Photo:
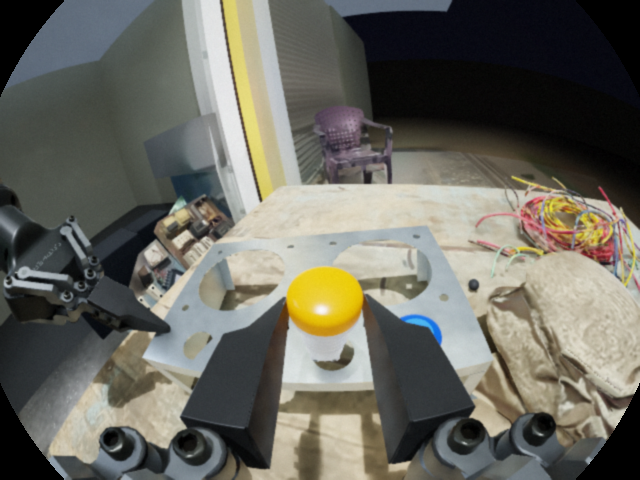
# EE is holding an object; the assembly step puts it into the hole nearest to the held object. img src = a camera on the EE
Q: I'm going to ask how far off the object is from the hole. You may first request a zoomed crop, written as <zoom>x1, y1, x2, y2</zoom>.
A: <zoom>230, 260, 390, 420</zoom>
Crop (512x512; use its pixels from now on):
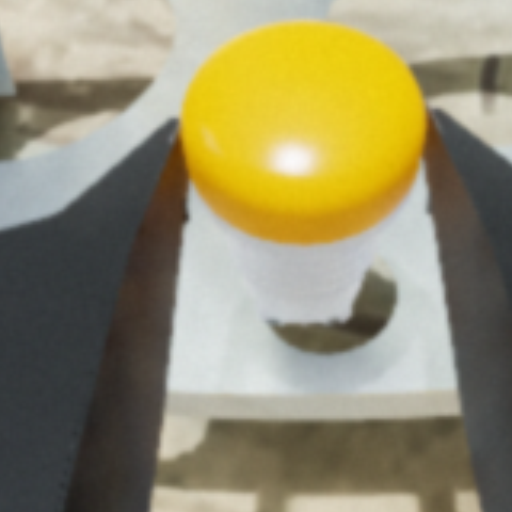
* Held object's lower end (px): (303, 295)
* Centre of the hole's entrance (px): (329, 295)
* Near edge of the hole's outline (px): (343, 352)
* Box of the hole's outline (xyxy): [263, 241, 397, 354]
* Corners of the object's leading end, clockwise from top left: (259, 264), (345, 263), (349, 326), (258, 328)
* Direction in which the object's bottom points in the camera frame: [0.02, 0.79, 0.61]
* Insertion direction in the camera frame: [0.14, 0.84, 0.53]
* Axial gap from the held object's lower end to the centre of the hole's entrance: 2 mm
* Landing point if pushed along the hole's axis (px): (305, 302)
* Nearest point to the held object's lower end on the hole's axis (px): (328, 288)
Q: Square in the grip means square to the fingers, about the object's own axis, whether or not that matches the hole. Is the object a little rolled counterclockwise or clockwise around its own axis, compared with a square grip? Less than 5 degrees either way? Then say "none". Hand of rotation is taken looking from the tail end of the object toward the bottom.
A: none
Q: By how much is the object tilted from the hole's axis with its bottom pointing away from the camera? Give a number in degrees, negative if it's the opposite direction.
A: 7
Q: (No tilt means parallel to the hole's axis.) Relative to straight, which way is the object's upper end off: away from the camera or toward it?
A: Its upper end is off toward the camera.
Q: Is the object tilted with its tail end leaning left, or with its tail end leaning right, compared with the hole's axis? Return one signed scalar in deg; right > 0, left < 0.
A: 6
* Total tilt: 9 degrees
